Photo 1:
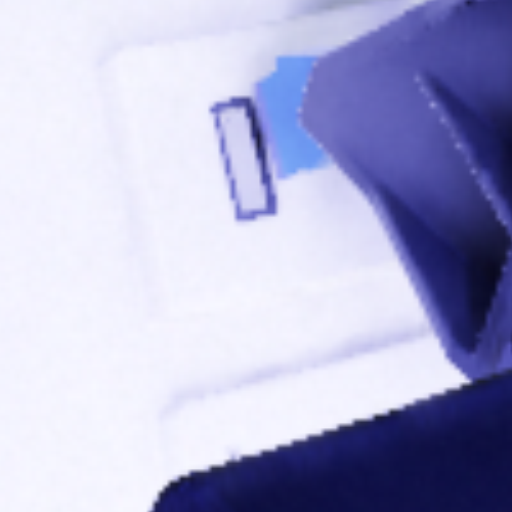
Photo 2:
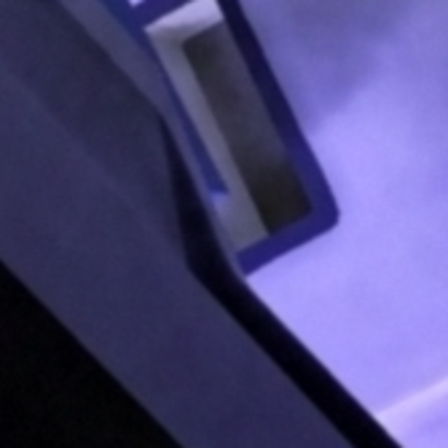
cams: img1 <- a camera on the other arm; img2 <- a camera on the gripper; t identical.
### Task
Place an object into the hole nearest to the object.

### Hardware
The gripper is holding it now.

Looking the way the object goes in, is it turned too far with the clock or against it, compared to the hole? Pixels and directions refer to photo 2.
Against it
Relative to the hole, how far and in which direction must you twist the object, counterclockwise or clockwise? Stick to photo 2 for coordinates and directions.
Twist it 3° clockwise.
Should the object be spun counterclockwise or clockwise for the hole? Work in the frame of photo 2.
Clockwise
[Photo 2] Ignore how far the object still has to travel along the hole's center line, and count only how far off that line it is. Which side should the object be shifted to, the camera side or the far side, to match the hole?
The camera side, 2 mm.
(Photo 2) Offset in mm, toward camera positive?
-2 mm
